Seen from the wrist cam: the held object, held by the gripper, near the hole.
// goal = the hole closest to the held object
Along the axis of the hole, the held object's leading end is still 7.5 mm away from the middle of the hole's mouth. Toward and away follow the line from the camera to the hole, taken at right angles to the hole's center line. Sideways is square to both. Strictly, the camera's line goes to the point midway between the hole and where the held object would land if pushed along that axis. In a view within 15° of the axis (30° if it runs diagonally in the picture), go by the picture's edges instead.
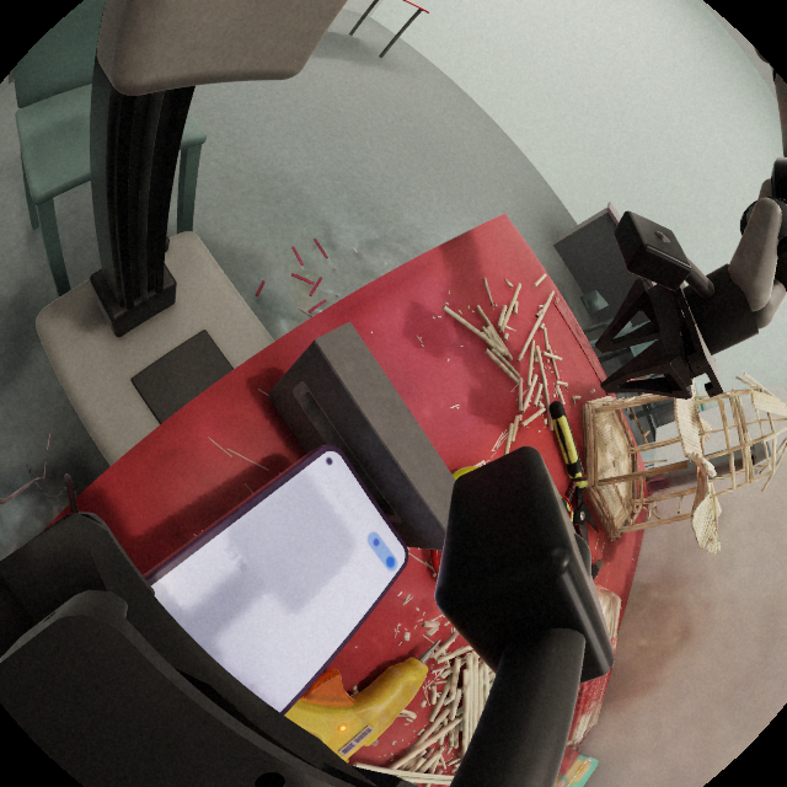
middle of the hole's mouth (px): (345, 457)
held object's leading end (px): (368, 502)
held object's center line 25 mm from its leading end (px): (338, 533)
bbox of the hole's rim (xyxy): [297, 390, 396, 515]
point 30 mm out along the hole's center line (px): (303, 493)
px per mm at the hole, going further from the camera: 0.8
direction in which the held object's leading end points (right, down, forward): [0.51, -0.38, 0.77]
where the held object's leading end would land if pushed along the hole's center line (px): (377, 492)
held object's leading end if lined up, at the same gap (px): (335, 466)
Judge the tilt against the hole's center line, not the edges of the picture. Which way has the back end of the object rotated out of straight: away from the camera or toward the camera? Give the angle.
Toward the camera, 12°
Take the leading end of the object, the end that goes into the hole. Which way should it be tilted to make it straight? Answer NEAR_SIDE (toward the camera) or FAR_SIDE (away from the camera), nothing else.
NEAR_SIDE
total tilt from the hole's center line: 12 degrees
